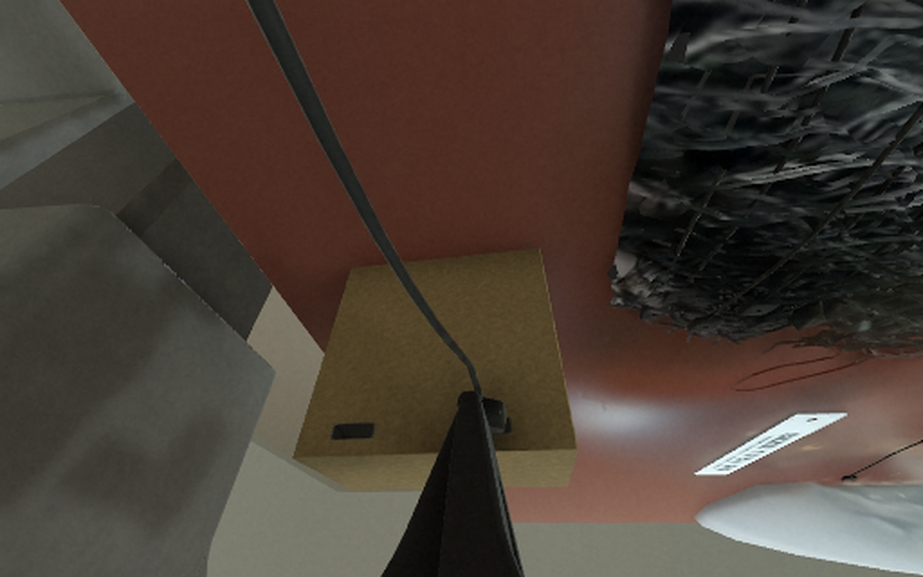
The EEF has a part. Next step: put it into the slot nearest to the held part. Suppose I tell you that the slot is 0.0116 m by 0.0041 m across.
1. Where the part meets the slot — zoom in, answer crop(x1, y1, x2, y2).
crop(400, 310, 590, 500)
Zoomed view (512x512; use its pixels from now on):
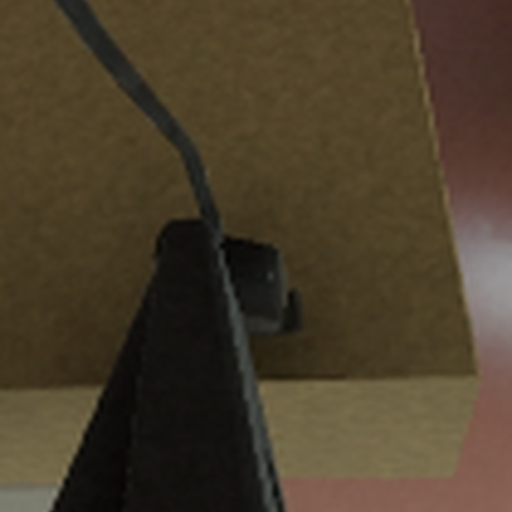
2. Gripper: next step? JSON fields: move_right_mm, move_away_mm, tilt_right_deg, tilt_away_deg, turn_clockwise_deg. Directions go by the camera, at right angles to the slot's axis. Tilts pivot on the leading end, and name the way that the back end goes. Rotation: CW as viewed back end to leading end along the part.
{"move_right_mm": 0.1, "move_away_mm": -0.1, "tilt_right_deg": 1, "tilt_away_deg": 0, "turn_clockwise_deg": -15}
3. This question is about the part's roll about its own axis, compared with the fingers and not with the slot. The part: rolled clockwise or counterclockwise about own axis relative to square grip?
Clockwise
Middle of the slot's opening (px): (236,312)
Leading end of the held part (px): (230,296)
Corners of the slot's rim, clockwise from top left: (176,293), (295,288), (298,332), (176,336)
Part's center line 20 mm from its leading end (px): (198,203)
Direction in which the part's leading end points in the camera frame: [0.17, 0.64, 0.75]
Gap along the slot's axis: 4.0 mm
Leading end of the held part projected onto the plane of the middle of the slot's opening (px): (234,311)
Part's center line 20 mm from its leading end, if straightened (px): (201,201)
